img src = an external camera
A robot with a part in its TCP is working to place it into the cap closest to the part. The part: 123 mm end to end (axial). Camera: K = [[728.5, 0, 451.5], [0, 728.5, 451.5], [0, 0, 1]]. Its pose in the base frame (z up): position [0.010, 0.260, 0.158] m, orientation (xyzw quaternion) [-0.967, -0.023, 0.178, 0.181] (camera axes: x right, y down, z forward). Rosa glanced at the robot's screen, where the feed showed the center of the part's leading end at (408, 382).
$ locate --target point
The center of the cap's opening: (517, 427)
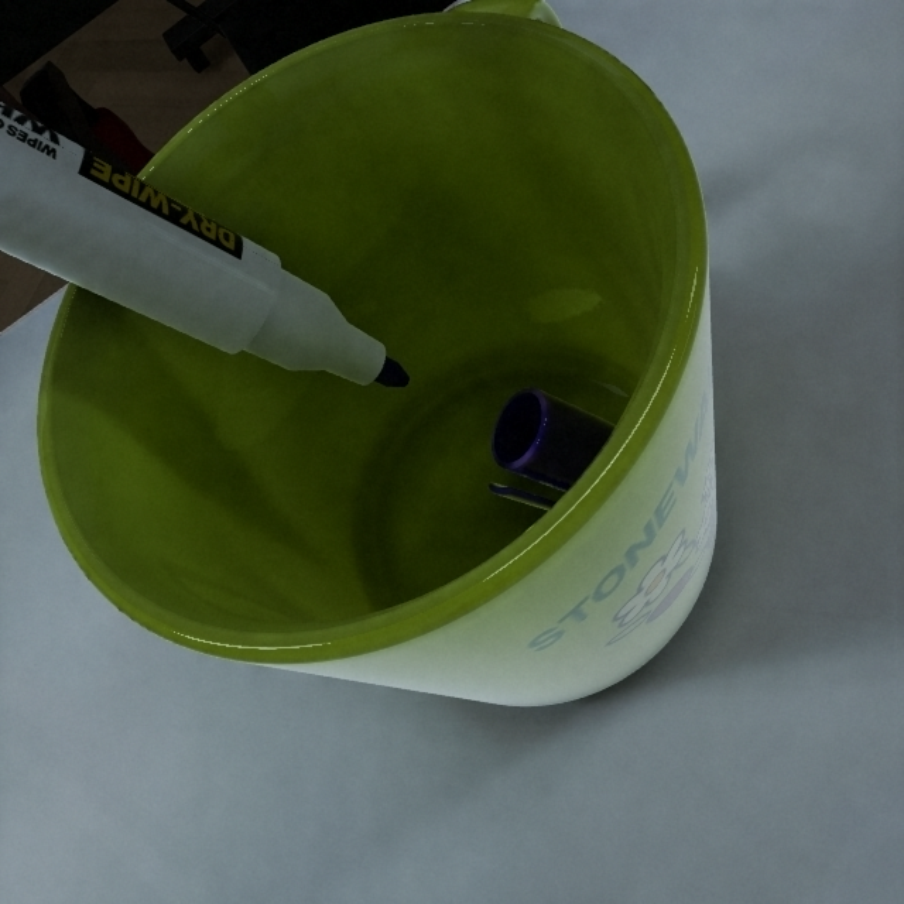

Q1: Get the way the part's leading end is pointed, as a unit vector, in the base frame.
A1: [0.46, -0.02, -0.89]
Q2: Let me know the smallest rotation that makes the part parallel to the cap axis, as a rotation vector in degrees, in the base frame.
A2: [-1, -9, 0]
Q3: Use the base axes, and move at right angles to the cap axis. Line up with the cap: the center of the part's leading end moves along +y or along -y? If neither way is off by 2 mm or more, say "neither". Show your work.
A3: Move down in the image ≈ 0.0 mm, along [-0.40, -0.88, -0.26]
Move farther from the camera ≈ 0.2 mm, along [-0.70, 0.47, -0.53]
y: 0.0 × -0.88 + 0.2 × 0.47 = 0.1 mm
=> neither
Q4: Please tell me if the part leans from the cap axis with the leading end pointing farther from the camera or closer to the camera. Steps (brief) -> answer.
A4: If it were straight, the part would be seen about 66° from end-on
It's seen about 58° from end-on
Its back end leans 66 - 58 = 8° closer to the camera, so its leading end points farther from the camera
=> Farther
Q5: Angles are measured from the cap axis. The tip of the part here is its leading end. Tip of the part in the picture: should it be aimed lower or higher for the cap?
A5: higher
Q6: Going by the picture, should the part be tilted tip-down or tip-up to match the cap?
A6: tip-up
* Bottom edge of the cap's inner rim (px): (502, 461)
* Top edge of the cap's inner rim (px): (531, 393)
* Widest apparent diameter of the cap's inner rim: 75 px
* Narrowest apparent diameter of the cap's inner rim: 40 px
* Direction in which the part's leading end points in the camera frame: [0.73, 0.32, 0.61]
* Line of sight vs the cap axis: 57°
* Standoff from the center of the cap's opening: 23.0 mm
